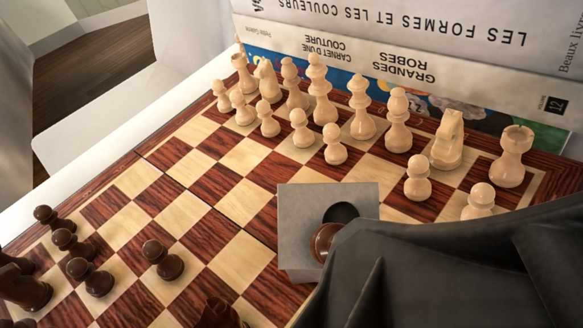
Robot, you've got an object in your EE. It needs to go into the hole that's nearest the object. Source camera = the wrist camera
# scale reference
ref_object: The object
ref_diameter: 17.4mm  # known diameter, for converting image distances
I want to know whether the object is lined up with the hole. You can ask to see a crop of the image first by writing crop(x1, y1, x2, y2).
crop(260, 160, 410, 310)
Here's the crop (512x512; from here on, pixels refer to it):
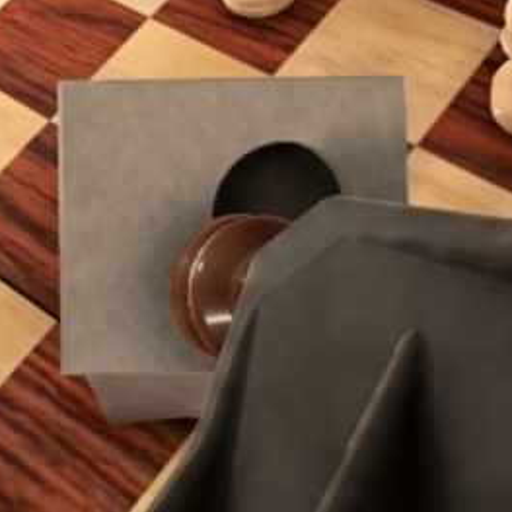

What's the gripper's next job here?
Swing the object's rear end 21 deg left and 3 deg toward the bottom of the picture, pivoting on its leading end. Move the object 7.0 mm right and 7.7 mm toward the top of the picture. Then slide it straight in.

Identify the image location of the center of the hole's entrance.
[288, 217]

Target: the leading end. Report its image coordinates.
[236, 288]

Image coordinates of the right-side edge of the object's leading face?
[301, 286]

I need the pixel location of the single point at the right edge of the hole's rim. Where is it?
[365, 218]

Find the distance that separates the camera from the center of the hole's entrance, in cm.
15.5 cm

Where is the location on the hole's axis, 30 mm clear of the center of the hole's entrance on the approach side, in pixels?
[326, 243]

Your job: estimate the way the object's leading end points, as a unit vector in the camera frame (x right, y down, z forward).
[-0.33, 0.12, 0.93]

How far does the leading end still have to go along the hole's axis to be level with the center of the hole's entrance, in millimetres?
Can't tell exactly when looking along the axis: about 0 to 16 mm. A look from the side would settle it.

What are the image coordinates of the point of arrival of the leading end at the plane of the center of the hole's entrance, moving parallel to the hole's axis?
[232, 281]

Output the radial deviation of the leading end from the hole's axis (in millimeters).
10.4 mm
